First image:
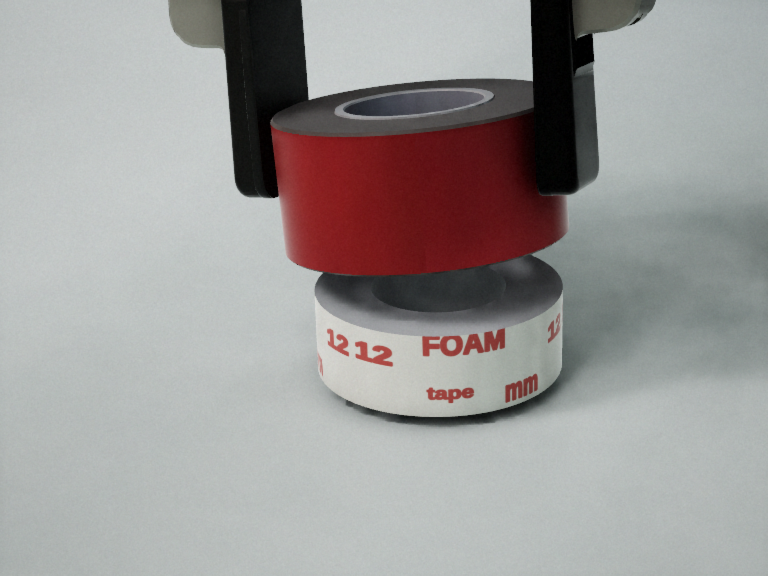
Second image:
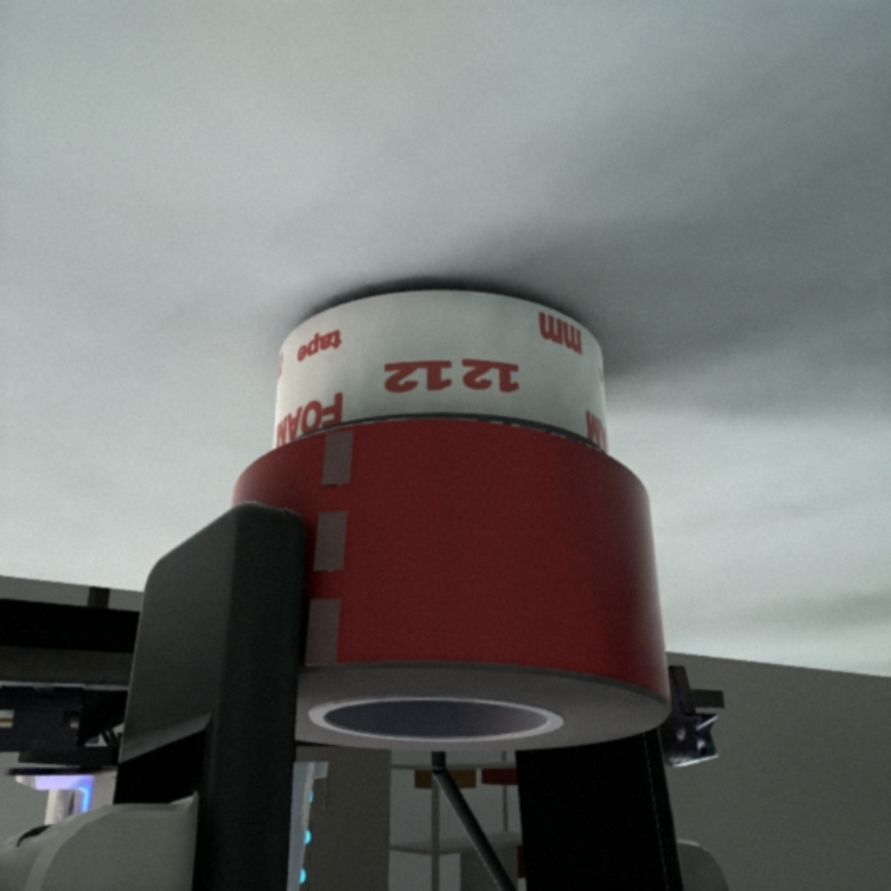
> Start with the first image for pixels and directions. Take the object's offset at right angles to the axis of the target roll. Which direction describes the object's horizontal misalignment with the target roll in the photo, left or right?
Left
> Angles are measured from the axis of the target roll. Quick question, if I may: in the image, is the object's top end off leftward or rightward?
It is off 4° leftward.
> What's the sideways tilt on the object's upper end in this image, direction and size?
Left, 4°
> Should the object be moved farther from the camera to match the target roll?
No
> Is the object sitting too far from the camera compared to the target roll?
Yes
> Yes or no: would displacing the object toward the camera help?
Yes
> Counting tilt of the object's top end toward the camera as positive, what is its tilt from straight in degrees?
-7°
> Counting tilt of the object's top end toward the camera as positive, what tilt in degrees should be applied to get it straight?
7°
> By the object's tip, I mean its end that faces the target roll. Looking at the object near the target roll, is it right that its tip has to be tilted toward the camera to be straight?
No
